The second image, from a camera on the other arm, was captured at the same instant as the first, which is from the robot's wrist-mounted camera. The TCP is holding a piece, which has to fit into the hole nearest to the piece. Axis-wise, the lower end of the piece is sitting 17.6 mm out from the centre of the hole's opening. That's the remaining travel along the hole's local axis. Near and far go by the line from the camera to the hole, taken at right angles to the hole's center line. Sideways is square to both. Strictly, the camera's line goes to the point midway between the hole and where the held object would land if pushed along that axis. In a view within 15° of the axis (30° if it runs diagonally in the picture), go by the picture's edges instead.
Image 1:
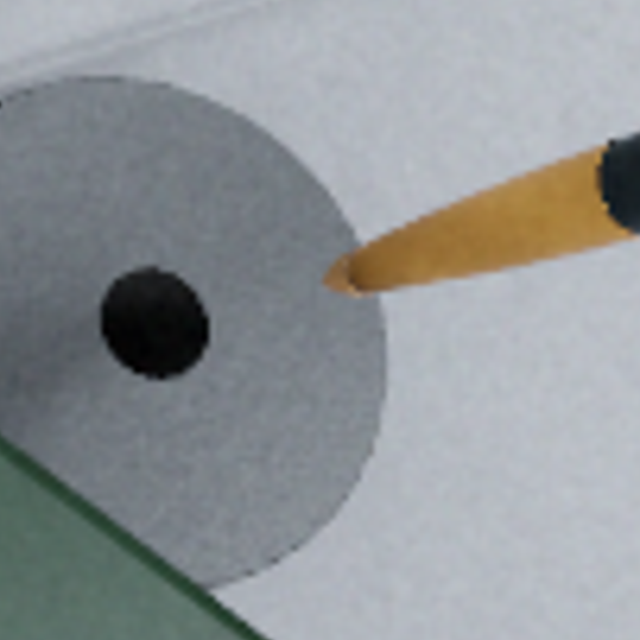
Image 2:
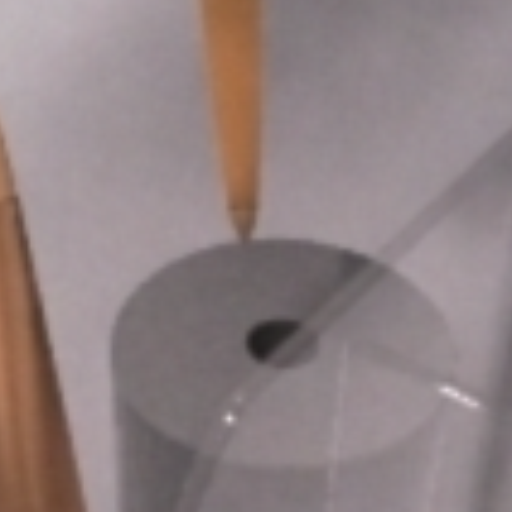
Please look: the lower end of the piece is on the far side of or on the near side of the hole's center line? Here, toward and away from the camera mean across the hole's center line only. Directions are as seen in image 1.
Far side
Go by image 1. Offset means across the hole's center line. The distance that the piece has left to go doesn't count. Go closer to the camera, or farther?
Closer.
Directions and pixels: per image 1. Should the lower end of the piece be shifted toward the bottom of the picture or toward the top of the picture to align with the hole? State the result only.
Up
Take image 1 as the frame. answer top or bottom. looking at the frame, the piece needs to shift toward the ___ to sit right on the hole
top
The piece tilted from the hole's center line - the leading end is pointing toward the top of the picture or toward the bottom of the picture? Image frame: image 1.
Up
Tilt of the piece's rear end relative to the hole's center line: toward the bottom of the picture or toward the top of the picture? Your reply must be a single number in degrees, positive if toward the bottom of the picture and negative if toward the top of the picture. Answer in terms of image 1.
8
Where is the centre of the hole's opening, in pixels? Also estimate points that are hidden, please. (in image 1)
[155, 323]
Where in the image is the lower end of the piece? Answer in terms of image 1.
[321, 283]
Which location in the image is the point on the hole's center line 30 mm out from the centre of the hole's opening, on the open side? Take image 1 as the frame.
[336, 209]
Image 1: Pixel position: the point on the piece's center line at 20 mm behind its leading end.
[461, 240]
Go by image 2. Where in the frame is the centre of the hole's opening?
[282, 343]
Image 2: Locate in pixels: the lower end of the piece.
[245, 245]
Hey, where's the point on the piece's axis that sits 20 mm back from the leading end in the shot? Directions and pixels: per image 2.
[236, 101]
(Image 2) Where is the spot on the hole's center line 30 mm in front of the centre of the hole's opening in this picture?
[297, 159]
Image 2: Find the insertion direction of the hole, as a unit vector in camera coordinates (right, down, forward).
[0.00, 0.67, 0.74]
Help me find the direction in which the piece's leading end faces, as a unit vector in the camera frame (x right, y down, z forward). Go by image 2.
[0.09, 0.75, 0.65]
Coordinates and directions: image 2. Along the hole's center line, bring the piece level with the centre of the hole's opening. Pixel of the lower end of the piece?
[239, 349]
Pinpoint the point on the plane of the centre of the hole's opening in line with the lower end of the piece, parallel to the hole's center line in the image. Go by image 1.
[217, 345]
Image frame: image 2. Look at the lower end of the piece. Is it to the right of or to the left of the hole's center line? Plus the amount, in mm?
Left, 5.7 mm
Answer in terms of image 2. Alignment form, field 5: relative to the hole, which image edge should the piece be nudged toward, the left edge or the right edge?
Right edge
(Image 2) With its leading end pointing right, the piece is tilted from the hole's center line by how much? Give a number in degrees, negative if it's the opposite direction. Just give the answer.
6
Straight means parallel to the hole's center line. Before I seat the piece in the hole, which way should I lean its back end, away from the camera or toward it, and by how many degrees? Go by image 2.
Toward the camera, by 6 degrees.
